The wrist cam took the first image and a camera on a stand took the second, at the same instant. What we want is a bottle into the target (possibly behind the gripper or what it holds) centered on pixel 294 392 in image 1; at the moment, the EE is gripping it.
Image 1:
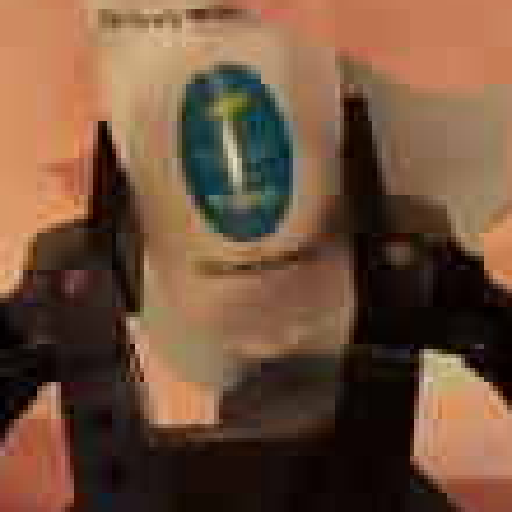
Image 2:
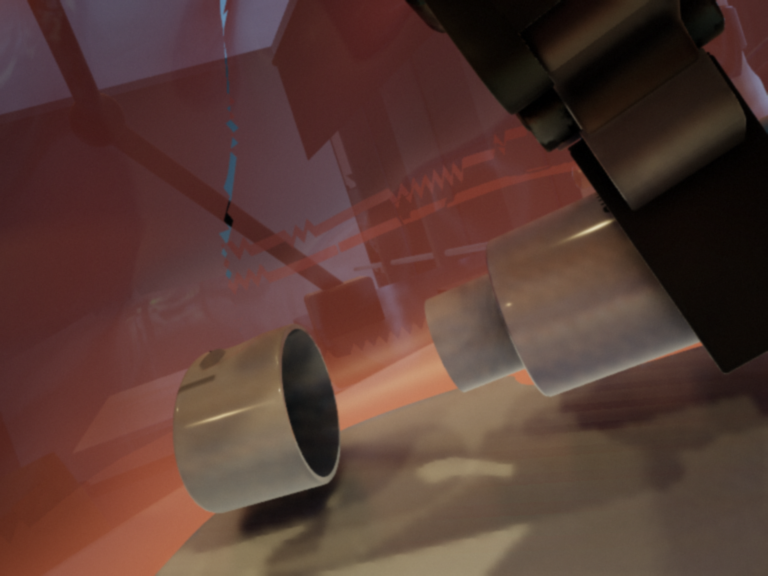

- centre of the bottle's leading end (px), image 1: [266, 329]
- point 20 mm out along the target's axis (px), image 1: [273, 340]
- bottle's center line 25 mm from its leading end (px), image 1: [252, 258]
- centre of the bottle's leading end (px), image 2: [446, 345]
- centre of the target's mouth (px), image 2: [313, 398]
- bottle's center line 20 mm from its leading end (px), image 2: [550, 302]
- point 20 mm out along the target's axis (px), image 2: [417, 366]
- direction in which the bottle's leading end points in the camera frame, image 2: [-0.89, 0.39, 0.25]
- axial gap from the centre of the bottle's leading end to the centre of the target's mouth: 26.2 mm
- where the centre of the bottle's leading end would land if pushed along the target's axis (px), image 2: [309, 387]
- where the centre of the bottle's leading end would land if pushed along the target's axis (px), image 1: [293, 398]
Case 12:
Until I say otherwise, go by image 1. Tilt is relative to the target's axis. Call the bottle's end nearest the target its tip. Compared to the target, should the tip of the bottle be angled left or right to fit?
Right.
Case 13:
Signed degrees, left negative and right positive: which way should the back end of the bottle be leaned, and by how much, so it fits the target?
-8°
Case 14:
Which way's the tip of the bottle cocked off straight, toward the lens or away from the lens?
Away
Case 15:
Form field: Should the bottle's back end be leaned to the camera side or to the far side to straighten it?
The back end should be leaned 9° to the far side.
